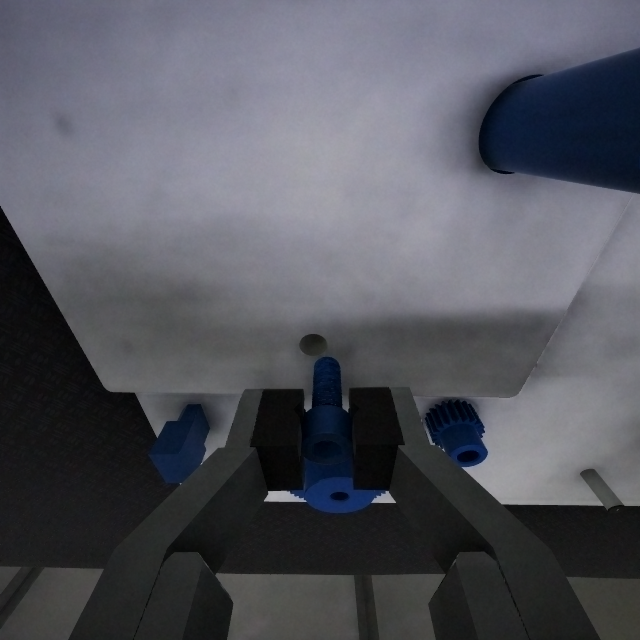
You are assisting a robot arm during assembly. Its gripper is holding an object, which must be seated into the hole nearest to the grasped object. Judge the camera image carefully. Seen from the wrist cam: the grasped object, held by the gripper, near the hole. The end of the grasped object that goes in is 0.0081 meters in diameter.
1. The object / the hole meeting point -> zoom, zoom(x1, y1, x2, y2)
zoom(230, 300, 400, 470)
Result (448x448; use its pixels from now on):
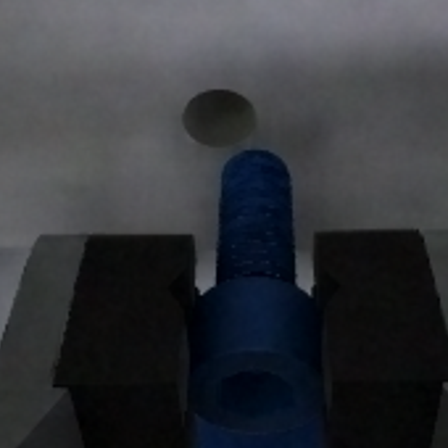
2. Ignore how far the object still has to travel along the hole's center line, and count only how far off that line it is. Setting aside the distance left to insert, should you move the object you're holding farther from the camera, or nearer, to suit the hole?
Nearer
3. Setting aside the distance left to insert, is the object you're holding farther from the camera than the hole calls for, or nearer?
Farther
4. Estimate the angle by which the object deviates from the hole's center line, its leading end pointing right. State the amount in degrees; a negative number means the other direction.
1
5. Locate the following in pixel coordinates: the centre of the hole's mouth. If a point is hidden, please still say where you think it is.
(219, 120)
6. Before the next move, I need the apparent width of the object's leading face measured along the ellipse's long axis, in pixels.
70 px
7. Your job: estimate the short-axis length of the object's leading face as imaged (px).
52 px
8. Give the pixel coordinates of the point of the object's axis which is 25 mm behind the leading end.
(255, 367)
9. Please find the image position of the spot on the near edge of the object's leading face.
(256, 149)
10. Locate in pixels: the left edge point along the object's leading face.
(220, 175)
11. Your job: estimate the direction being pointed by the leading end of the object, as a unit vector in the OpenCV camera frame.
[0.02, -0.55, 0.83]
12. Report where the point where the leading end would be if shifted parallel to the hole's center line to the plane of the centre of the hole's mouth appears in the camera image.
(255, 142)
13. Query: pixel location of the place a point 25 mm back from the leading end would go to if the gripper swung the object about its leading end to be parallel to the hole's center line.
(260, 366)
